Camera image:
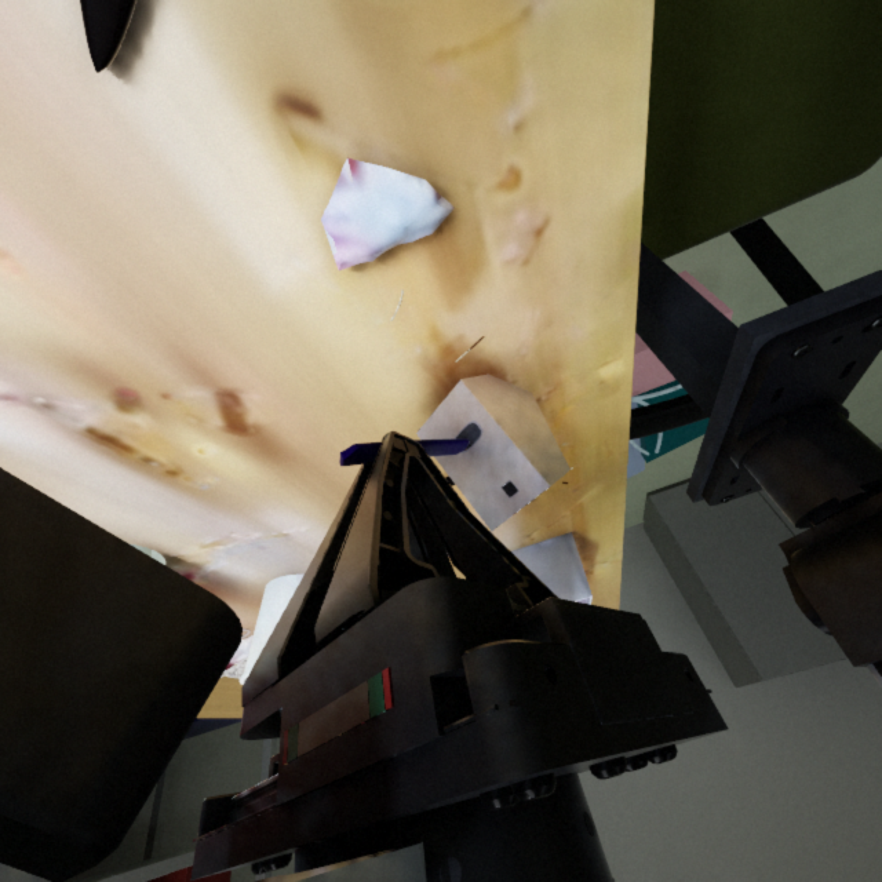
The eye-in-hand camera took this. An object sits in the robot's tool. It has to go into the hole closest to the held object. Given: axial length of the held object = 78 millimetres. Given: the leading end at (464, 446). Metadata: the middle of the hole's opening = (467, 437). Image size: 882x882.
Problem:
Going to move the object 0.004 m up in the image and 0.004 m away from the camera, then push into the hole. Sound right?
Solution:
Not yet. That move goes the wrong way. Tilt the object's back end 10 degrees down in the image and 6 degrees away from the camera, pivoting on its leading end. Move the object 0.004 m up in the image and 0.004 m toward the camera. Then guide it straight in.
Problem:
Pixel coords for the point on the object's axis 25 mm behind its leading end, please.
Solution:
(435, 448)
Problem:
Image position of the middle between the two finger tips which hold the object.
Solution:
(389, 454)
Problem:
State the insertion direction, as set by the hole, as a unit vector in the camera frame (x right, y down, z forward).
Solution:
[0.58, -0.22, 0.79]
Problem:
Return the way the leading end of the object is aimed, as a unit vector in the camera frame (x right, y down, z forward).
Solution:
[0.56, -0.02, 0.83]
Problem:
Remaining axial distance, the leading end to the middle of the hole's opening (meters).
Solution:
0.000 m
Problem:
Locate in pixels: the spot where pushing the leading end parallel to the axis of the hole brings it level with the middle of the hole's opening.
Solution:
(464, 446)
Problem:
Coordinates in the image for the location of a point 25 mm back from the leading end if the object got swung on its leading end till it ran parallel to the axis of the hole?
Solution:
(434, 459)
